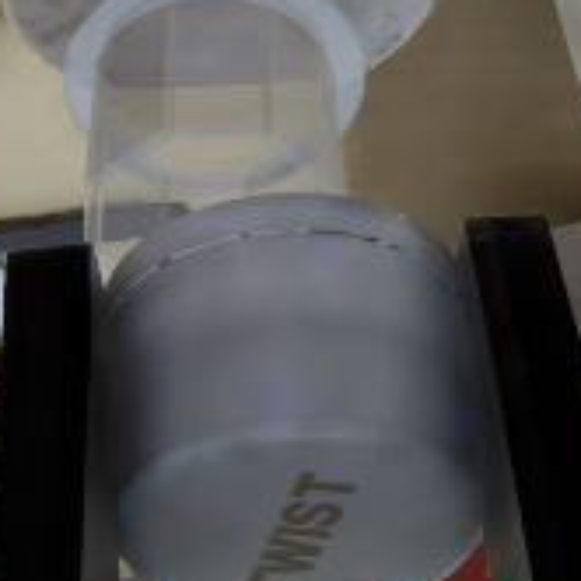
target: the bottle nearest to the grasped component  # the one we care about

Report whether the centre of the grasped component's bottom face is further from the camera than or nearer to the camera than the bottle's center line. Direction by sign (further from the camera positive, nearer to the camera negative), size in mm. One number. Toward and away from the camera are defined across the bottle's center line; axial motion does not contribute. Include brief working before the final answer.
Leading end at [282, 309], bottle at [212, 224]
Gap along the axis ≈ 13.8 mm
Pushed straight on, it lands at [277, 195]
Its miss has a component of 28.0 px nearer to the camera
Scale that way ≈ 7.15 px/mm
Offset = 28.0 / 7.15 = 3.9 mm
So: -3.9

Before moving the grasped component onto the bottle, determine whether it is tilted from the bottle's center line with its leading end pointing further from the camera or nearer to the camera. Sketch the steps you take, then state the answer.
If it were straight, the grasped component would be seen about 51° from end-on
It's seen about 54° from end-on
Its rear end leans 54 - 51 = 3° further from the camera, so its leading end points nearer to the camera
So: Nearer

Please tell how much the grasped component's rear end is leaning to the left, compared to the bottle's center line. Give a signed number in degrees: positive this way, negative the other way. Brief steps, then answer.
Leading end at [282, 309]
20 mm back along its center line: [299, 520]
If it were straight, that would be at [291, 511]
The difference has a component of 7.9 px to the right
At about 12.75 px/mm, that's 7.9 / 12.75 = 0.6 mm
Its rear end leans asin(0.6 / 20) = 2° that way, so its leading end points to the left
So: -2
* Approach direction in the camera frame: [0.02, -0.61, 0.79]
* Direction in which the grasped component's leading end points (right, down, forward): [-0.01, -0.66, 0.75]
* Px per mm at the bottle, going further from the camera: 7.0
